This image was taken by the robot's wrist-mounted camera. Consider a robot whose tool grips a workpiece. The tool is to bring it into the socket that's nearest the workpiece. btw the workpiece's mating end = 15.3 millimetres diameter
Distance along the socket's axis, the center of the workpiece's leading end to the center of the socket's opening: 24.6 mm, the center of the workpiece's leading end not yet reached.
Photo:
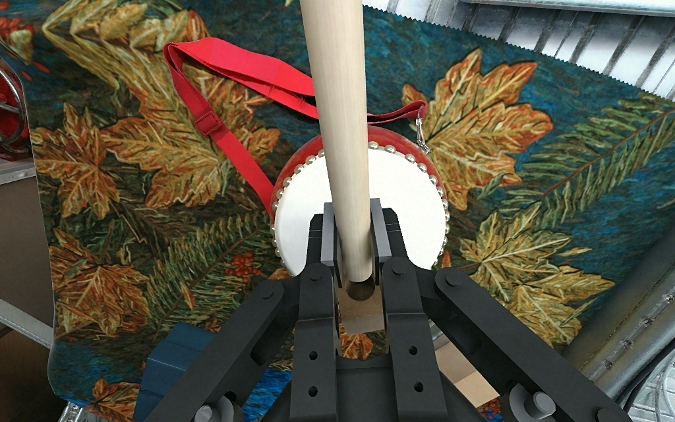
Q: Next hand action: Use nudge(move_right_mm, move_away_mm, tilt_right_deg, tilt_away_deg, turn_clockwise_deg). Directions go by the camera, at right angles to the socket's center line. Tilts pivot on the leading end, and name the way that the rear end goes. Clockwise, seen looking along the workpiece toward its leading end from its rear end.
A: nudge(-0.2, 0.8, -2, -14, 0)

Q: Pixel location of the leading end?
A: (358, 271)

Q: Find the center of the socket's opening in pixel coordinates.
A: (359, 285)

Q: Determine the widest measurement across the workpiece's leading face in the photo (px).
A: 28 px

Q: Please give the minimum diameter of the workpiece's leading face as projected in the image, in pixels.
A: 23 px

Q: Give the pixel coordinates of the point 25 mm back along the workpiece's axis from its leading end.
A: (354, 239)

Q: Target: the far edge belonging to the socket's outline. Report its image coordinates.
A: (357, 271)

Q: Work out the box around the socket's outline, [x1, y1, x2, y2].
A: [344, 271, 375, 300]

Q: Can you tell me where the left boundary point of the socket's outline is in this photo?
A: (344, 287)

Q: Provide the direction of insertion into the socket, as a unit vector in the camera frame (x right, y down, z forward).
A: [0.12, 0.56, 0.82]

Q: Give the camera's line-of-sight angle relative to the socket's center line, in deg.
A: 19 degrees

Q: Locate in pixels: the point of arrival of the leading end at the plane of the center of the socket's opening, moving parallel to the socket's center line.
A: (360, 286)

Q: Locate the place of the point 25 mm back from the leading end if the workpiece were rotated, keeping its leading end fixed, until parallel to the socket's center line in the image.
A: (355, 250)
